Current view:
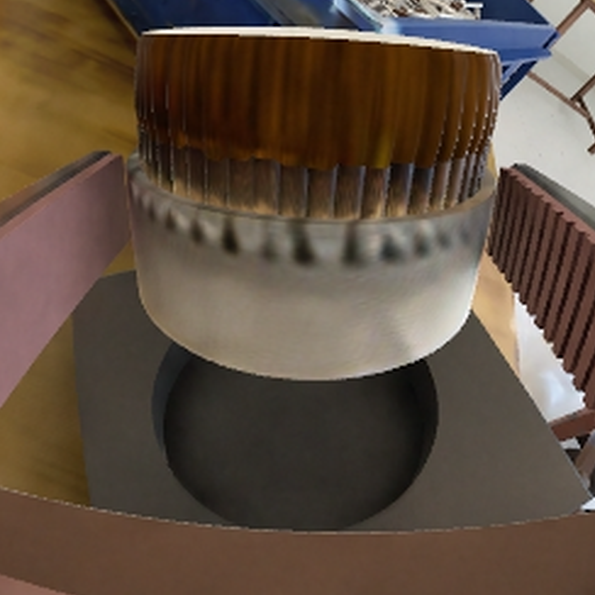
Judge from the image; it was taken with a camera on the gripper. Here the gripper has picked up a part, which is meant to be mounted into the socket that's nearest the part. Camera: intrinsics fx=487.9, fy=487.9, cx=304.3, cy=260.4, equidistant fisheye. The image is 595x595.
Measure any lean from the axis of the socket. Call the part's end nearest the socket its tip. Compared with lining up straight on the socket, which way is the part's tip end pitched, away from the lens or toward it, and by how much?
Toward the lens, 17°

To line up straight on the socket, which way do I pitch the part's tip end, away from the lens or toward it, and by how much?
Away from the lens, 17°

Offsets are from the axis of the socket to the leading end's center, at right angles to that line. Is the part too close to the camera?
No.

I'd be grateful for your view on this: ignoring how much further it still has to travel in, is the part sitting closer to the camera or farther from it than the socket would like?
farther
